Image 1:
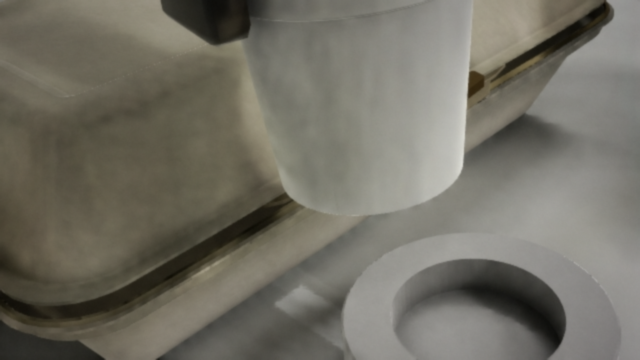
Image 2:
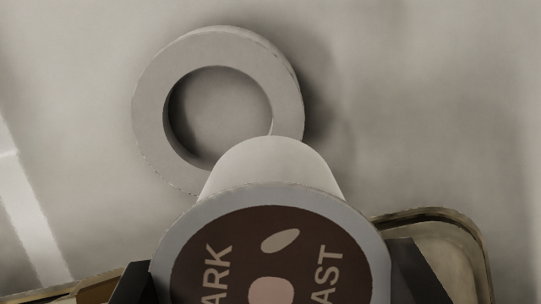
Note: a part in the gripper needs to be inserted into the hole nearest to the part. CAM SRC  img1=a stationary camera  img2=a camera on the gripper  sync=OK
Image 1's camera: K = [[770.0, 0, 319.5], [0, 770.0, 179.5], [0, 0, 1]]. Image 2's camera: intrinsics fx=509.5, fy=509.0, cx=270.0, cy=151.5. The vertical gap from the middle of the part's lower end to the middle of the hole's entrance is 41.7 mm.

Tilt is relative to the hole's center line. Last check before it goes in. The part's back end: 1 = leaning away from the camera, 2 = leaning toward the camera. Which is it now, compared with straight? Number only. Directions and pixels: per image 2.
1

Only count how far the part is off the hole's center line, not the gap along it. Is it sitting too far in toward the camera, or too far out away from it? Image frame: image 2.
Too far out away from it

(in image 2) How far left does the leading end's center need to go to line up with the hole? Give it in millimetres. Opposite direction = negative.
20.8

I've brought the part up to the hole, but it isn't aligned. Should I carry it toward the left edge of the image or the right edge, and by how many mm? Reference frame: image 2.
The left edge, 20.8 mm

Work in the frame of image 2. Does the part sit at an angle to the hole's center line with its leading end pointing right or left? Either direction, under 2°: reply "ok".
ok

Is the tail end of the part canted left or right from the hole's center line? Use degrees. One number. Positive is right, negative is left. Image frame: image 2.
1
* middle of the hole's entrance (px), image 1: (476, 313)
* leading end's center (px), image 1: (371, 167)
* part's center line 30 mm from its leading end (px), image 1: (354, 24)
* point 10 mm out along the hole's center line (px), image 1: (477, 279)
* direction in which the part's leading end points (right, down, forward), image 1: [0.13, 0.87, 0.47]
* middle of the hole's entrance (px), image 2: (217, 120)
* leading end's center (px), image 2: (270, 193)
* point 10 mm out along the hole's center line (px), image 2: (214, 128)
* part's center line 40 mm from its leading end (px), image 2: (271, 281)
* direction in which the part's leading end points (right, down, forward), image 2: [0.00, -0.40, 0.92]
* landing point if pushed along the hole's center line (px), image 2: (271, 148)
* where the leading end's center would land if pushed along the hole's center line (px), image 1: (381, 320)
